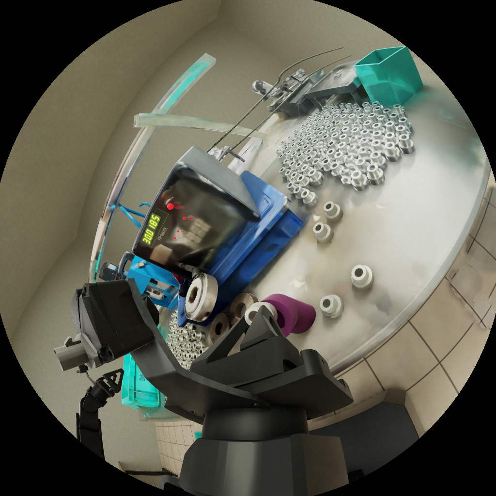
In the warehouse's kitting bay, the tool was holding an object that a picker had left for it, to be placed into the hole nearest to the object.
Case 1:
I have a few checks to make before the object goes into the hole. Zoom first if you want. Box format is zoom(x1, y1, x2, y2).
zoom(210, 270, 310, 370)
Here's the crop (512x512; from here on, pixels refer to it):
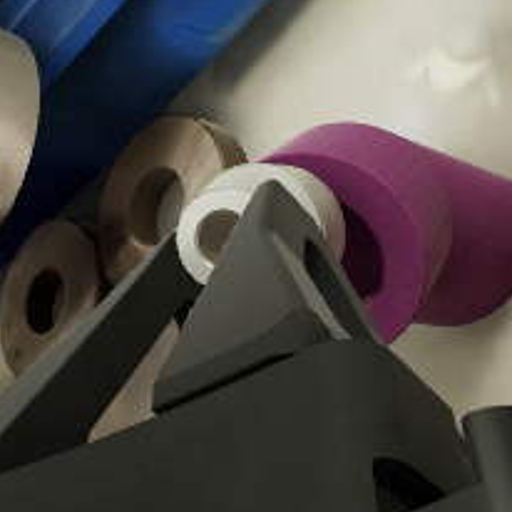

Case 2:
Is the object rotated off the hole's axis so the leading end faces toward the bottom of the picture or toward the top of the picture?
down

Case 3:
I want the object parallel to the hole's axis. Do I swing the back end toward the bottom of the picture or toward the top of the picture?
down

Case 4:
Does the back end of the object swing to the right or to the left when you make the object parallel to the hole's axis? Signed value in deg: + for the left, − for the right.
-2.2

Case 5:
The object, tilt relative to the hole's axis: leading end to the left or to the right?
right

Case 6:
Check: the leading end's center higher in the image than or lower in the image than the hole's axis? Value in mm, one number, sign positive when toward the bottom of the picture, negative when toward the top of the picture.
-8.4

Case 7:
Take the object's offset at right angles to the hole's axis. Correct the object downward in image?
Yes

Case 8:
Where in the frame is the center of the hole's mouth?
[311, 262]

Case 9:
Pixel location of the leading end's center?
[277, 234]

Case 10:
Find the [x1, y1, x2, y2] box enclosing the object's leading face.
[213, 165, 344, 303]

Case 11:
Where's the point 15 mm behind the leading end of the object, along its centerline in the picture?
[247, 237]

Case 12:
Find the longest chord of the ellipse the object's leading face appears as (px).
139

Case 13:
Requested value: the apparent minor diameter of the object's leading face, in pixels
131

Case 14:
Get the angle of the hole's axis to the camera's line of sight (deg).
28.7

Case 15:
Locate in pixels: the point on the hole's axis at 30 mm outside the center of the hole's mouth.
[257, 318]

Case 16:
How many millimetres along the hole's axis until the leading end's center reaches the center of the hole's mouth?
7.1 mm

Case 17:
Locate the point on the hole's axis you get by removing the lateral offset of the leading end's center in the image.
[300, 274]

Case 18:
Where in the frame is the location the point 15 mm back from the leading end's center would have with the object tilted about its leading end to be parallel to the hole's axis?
[248, 259]

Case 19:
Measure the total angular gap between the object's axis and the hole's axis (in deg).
16.6
